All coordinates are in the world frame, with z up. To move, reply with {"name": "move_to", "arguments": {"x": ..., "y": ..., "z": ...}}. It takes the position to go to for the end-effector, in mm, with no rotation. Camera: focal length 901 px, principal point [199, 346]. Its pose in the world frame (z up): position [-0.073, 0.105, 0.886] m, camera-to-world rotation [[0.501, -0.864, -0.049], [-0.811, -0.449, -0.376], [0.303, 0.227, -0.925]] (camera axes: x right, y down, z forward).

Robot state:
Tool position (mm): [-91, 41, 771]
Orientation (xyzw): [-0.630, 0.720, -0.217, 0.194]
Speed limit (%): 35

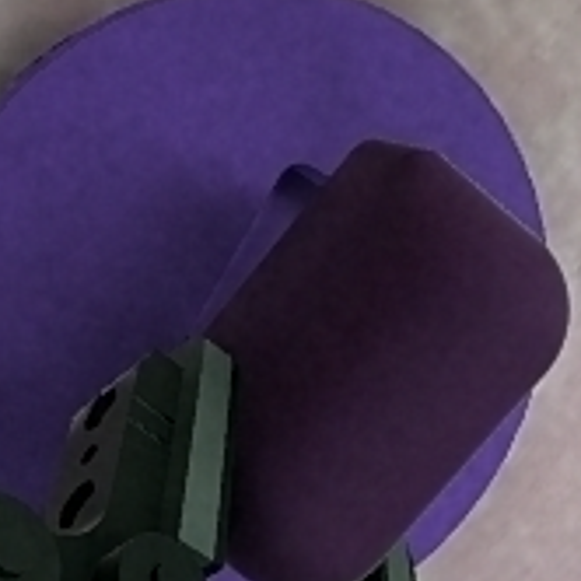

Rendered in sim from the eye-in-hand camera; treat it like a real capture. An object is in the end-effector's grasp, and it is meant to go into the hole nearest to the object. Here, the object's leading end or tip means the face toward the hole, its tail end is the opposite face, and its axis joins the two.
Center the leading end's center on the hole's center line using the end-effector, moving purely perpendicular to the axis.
{"name": "move_to", "arguments": {"x": -95, "y": 34, "z": 771}}

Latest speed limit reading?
35%
